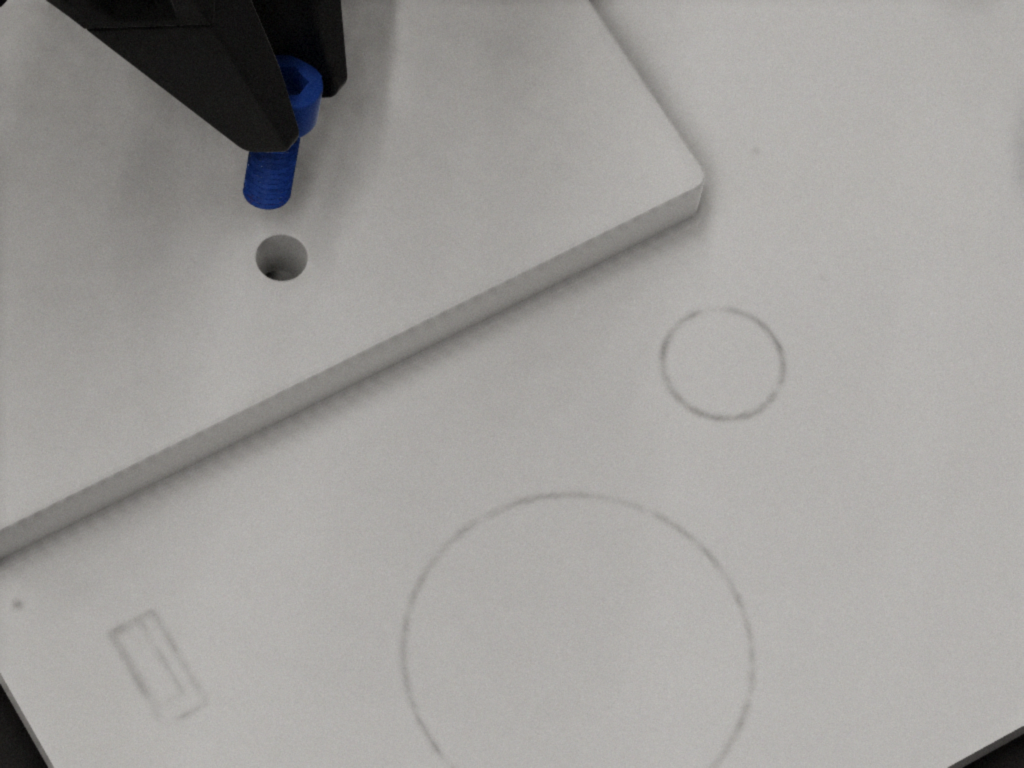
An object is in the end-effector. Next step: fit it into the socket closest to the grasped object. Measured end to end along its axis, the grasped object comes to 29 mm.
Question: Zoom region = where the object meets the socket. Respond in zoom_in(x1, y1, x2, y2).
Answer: zoom_in(180, 120, 380, 320)
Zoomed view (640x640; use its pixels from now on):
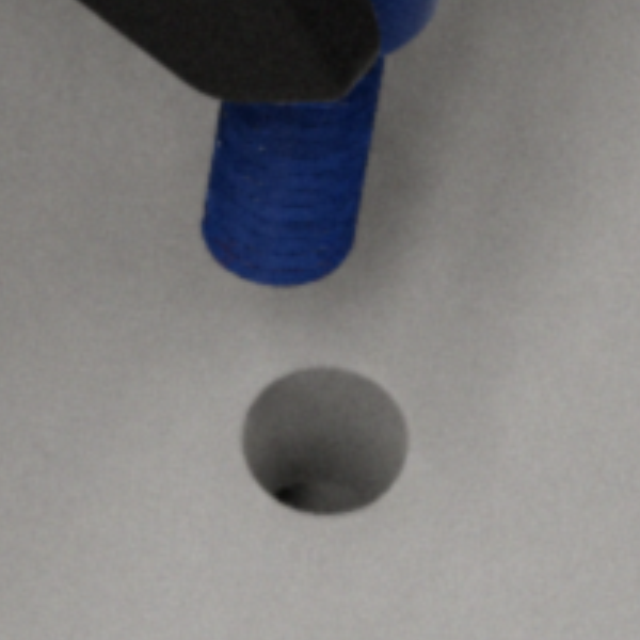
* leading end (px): (277, 236)
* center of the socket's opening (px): (325, 439)
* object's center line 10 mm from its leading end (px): (297, 111)
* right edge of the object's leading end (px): (353, 245)
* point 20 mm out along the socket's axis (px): (337, 270)
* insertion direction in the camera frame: [-0.08, 0.43, 0.90]
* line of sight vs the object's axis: 43°
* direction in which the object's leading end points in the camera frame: [-0.16, 0.64, 0.75]
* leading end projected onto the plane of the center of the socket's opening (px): (271, 320)
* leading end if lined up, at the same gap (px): (331, 356)
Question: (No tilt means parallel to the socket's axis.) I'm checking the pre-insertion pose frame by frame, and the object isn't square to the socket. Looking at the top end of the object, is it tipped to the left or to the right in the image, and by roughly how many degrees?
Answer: To the right, about 4°
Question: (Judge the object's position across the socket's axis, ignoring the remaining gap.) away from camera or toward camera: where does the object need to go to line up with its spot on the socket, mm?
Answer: toward camera, 7.2 mm
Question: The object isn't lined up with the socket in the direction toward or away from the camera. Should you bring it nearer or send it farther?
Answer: Nearer
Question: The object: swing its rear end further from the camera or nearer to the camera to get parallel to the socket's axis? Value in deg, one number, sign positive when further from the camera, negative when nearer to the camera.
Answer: -15
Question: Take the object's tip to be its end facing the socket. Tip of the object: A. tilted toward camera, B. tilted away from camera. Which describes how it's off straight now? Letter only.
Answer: A
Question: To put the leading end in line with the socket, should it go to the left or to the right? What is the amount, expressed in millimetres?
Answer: right, 3.4 mm
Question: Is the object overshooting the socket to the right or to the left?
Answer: left
